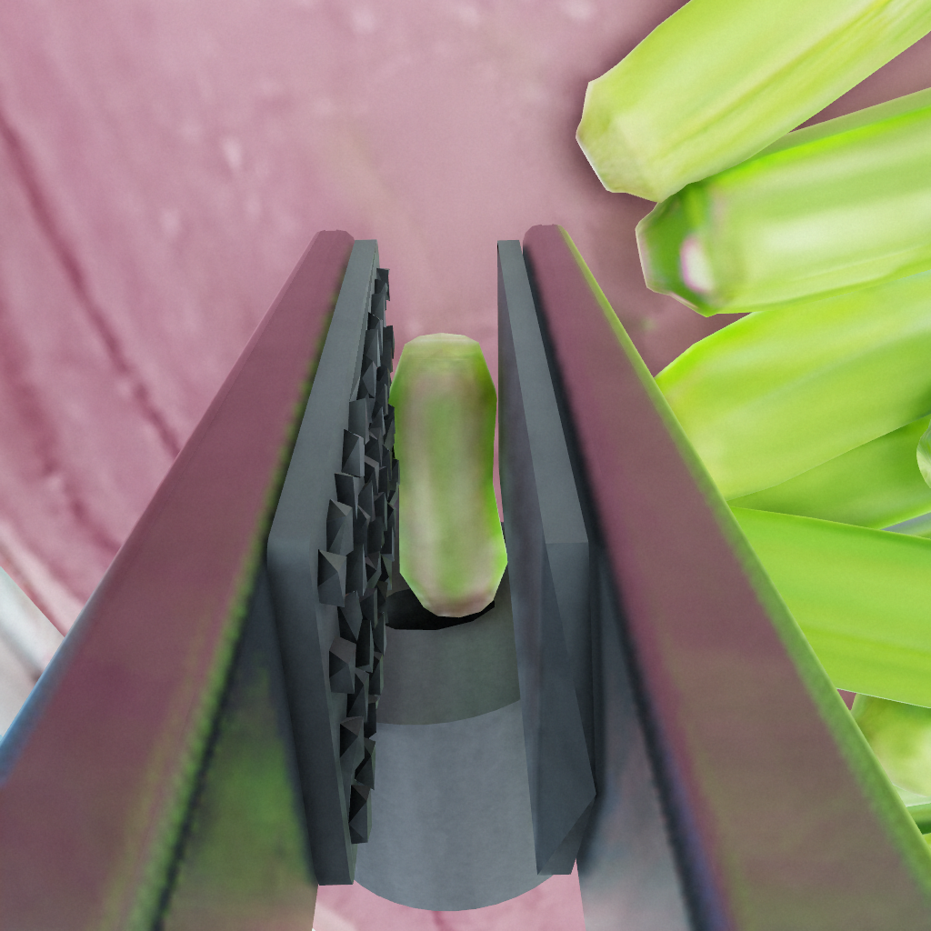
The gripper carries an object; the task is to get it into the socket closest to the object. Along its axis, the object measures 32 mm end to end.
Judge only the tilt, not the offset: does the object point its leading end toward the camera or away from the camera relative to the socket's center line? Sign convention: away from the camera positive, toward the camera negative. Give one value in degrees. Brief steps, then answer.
Leading end at [458, 598]
30 mm back along its center line: [429, 363]
If it were straight, that would be at [427, 350]
The difference has a component of 11.9 px toward the camera
At about 4.37 px/mm, that's 11.9 / 4.37 = 2.7 mm
Its back end leans asin(2.7 / 30) = 5° that way, so its leading end points away from the camera
Answer: 5
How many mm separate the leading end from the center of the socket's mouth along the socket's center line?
1.1 mm
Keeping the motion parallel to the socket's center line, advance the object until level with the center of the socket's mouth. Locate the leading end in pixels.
[458, 605]
